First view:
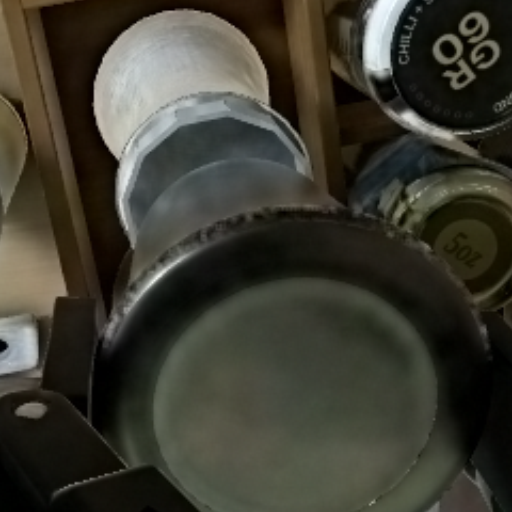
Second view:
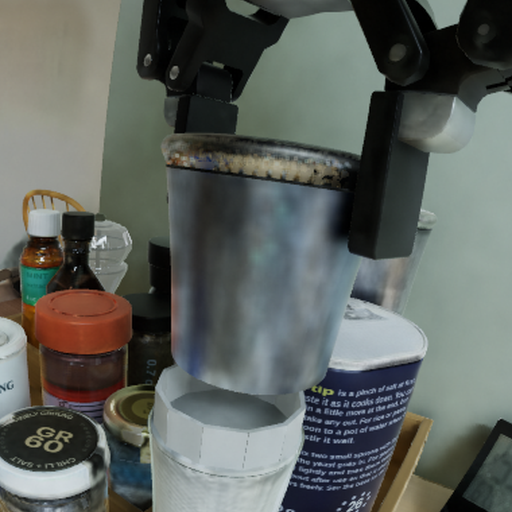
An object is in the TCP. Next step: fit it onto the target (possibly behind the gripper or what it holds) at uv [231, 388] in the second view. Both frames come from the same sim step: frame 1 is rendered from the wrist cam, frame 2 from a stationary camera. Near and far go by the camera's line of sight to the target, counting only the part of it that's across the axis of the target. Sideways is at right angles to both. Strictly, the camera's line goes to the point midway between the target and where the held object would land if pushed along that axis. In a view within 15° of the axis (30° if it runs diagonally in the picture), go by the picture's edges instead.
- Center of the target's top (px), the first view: (219, 206)
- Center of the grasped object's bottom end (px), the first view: (240, 261)
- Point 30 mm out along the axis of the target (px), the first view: (236, 251)
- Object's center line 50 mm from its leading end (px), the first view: (280, 368)
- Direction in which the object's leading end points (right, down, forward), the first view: [-0.02, -0.32, 0.95]
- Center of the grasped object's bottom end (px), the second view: (249, 356)
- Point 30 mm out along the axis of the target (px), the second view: (244, 290)
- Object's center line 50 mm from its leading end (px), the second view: (273, 192)
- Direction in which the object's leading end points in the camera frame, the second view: [-0.12, 0.96, 0.26]
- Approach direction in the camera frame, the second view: [-0.11, 0.95, 0.28]
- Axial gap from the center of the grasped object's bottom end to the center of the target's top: 5.8 mm
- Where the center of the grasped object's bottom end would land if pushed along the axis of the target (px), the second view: (247, 373)
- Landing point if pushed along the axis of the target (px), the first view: (237, 252)
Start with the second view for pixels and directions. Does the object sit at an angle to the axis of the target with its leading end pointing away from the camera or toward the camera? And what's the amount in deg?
Toward, 1 degree
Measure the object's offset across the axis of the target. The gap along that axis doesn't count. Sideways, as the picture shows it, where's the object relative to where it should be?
Too far right
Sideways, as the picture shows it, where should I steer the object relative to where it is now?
Further left
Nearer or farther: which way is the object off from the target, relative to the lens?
Farther
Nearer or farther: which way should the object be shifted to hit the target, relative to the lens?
Nearer
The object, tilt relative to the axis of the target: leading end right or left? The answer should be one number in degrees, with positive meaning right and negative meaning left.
0
